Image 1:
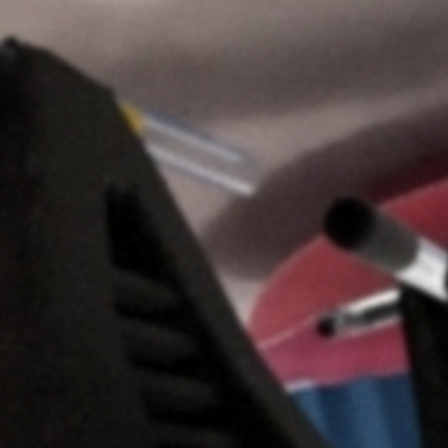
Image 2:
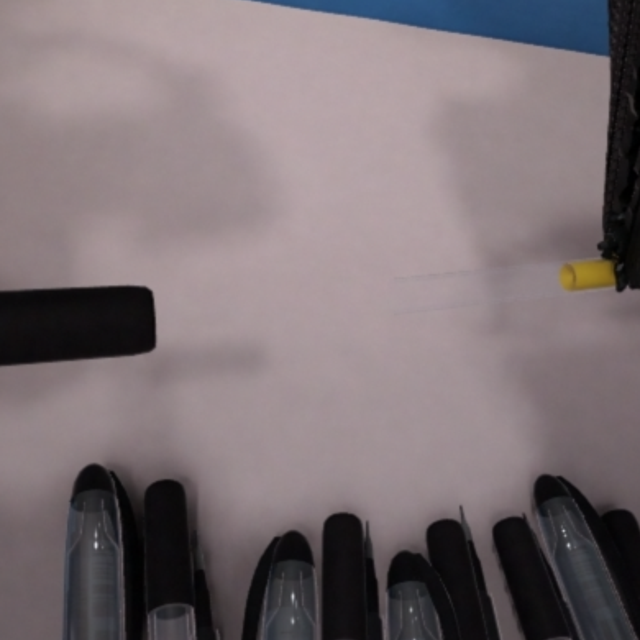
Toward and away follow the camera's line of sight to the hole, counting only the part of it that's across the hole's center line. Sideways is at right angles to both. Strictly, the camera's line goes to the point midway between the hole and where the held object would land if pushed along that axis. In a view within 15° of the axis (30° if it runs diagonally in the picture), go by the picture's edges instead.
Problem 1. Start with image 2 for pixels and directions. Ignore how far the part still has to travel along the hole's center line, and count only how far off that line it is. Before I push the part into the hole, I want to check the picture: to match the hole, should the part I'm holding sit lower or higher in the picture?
lower

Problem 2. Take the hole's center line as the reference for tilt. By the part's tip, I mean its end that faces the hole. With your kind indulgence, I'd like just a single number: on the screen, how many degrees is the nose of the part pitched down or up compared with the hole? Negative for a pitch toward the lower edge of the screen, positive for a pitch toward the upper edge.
-4°

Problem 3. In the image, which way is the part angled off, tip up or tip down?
Tip down

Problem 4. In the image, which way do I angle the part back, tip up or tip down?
Tip up

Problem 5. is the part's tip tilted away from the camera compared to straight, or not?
yes

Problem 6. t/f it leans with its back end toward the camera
true

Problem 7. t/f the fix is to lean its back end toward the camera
false
